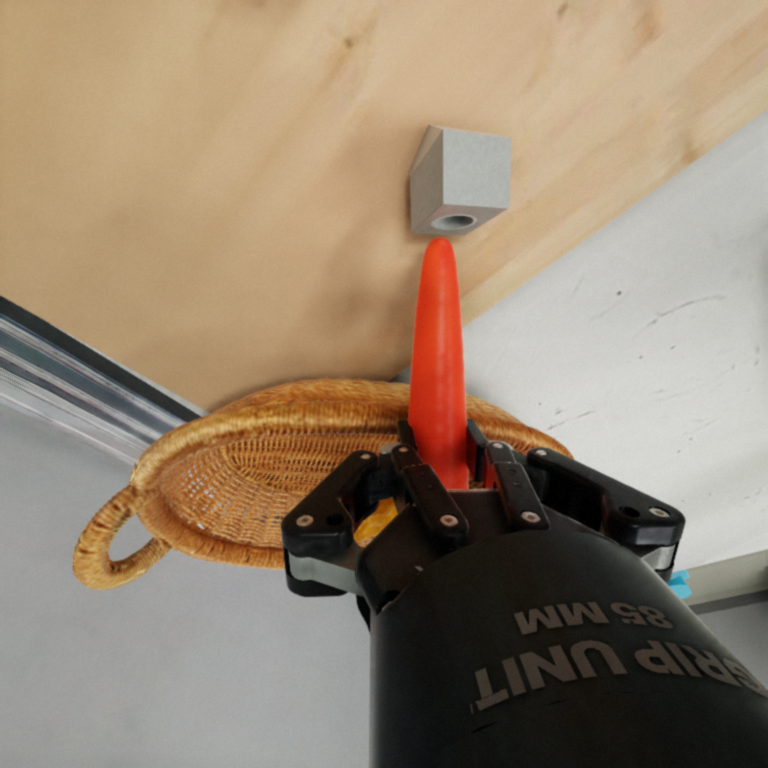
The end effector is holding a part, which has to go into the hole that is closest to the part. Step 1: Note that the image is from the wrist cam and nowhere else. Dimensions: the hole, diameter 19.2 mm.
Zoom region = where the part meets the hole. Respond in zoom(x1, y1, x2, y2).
zoom(380, 190, 540, 350)
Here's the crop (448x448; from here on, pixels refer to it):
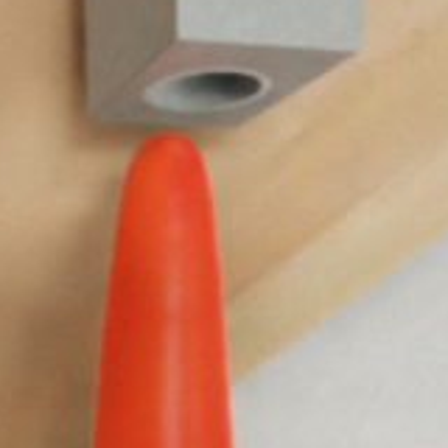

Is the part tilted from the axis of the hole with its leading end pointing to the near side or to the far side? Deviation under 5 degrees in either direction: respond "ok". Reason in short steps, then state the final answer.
If it were straight, the part would be seen about 75° from end-on
It's seen about 82° from end-on
Its tail end leans 82 - 75 = 7° to the far side, so its leading end points to the near side
=> Near side

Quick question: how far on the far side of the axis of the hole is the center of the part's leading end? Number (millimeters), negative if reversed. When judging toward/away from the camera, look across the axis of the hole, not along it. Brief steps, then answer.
Leading end at (166, 132), hole at (206, 91)
Gap along the axis ≈ 5.8 mm
Pushed straight in, it lands at (165, 99)
Its miss has a component of 4.4 px to the far side
Scale that way ≈ 1.77 px/mm
Offset = 4.4 / 1.77 = 2.5 mm
=> 2.5

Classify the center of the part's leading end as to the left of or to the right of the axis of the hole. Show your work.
Leading end at (166, 132), hole at (206, 91)
Gap along the axis ≈ 5.8 mm
Pushed straight in, it lands at (165, 99)
Its miss has a component of 40.8 px left
Scale that way ≈ 5.62 px/mm
Offset = 40.8 / 5.62 = 7.3 mm
=> Left

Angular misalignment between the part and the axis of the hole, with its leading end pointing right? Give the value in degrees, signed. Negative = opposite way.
0

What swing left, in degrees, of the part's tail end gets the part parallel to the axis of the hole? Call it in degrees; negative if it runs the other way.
0
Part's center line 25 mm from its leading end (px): (167, 273)
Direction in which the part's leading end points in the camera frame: [-0.05, -0.96, -0.26]
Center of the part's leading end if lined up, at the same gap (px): (206, 125)
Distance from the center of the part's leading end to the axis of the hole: 7.7 mm
